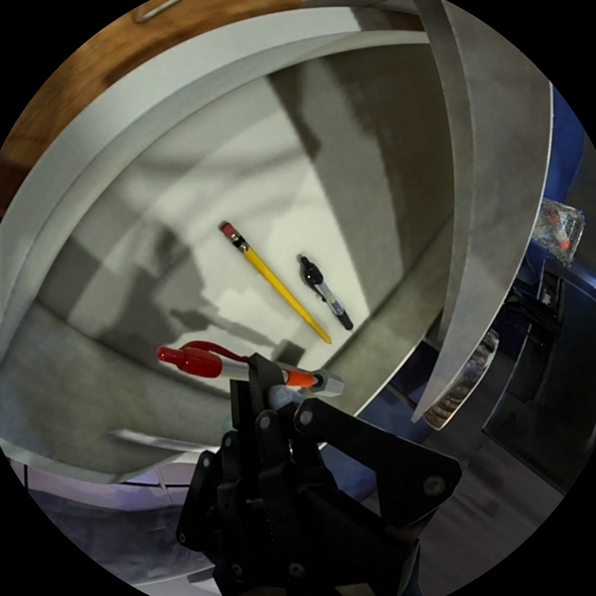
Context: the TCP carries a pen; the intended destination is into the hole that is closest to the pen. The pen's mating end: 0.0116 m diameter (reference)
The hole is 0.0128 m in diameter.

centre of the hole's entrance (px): (316, 380)
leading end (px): (315, 380)
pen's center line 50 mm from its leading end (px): (286, 377)
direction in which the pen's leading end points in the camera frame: [0.46, 0.36, 0.81]
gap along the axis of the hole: 1.4 mm
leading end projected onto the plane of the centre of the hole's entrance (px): (316, 381)
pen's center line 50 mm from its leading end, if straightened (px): (283, 370)

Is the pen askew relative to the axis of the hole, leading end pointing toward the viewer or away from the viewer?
away

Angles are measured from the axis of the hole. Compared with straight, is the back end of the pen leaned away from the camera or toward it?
Toward the camera

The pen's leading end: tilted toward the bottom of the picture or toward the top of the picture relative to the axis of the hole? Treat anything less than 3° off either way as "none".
up

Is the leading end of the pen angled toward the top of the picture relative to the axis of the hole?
yes
